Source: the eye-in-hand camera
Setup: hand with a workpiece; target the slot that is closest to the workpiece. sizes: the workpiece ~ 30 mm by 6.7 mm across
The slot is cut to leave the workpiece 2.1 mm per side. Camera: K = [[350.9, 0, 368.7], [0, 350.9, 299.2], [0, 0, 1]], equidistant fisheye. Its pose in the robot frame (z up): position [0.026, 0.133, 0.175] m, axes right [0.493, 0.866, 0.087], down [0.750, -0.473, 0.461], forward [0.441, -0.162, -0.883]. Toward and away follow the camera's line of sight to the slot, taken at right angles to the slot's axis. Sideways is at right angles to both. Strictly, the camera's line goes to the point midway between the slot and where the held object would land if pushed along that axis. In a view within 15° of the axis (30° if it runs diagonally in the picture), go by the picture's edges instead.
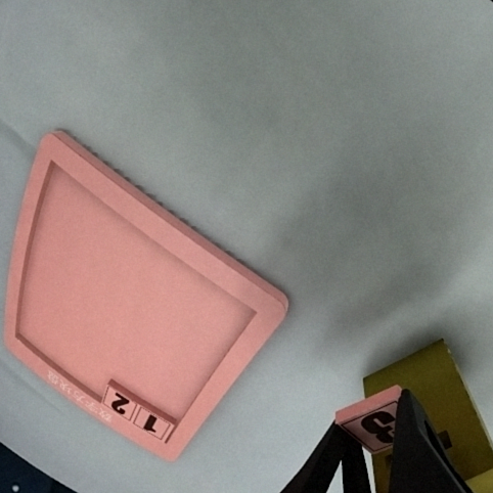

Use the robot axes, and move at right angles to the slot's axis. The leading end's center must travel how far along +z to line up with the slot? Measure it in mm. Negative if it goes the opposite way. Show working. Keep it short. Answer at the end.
Move right ≈ 1.5 mm, along [0.00, 0.93, -0.37]
Move farther from the camera ≈ -0.2 mm, along [0.00, -0.37, -0.93]
z: 1.5 × -0.37 + -0.2 × -0.93 = -0.4 mm
Answer: -0.4
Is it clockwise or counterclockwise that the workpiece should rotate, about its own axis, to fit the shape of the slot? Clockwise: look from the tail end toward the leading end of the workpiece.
counterclockwise
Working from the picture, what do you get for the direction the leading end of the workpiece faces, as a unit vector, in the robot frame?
[1.00, 0.04, -0.07]
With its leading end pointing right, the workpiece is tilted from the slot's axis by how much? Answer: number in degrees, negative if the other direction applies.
4
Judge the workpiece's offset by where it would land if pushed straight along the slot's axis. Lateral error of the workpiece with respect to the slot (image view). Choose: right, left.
Left
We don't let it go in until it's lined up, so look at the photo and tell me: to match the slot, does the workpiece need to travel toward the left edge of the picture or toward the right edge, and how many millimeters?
Toward the right edge, 1.5 mm
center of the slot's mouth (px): (417, 452)
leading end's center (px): (400, 438)
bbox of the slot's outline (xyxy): [384, 429, 452, 474]
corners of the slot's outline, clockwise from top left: (384, 456), (446, 429), (452, 446), (387, 474)
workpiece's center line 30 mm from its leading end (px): (365, 404)
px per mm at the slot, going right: 2.1
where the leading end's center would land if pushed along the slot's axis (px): (414, 454)
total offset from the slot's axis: 1.5 mm
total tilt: 5 deg
